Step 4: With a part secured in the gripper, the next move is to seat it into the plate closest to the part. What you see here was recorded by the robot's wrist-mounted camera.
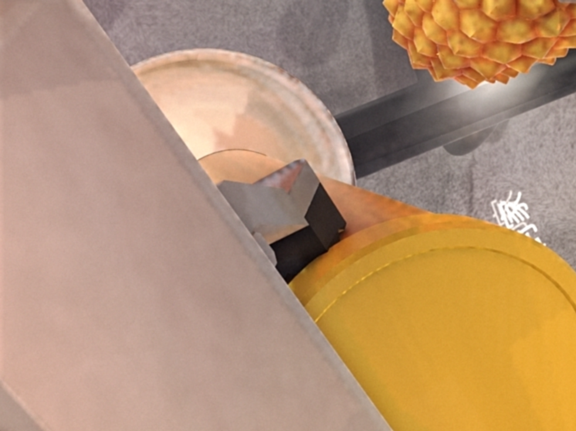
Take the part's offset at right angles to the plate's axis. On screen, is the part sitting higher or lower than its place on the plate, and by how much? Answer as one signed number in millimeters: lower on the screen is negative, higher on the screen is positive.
+11.0 mm
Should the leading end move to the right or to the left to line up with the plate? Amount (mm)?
Right, 8.9 mm
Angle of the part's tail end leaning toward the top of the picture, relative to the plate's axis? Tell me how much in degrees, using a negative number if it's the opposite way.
0
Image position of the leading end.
(235, 224)
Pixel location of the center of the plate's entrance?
(211, 204)
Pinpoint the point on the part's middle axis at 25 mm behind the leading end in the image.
(246, 234)
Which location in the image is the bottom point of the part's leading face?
(236, 296)
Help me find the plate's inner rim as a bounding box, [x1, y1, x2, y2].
[52, 53, 351, 344]
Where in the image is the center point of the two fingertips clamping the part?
(397, 350)
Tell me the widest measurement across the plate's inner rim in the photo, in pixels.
300 px
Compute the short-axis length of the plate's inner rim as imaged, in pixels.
290 px
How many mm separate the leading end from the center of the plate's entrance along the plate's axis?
Can't tell exactly from nearly end-on: probably 101 to 146 mm. A look from the side would help.
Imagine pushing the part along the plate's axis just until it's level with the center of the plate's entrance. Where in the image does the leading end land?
(197, 187)
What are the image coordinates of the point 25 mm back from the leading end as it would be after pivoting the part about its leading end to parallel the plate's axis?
(245, 234)
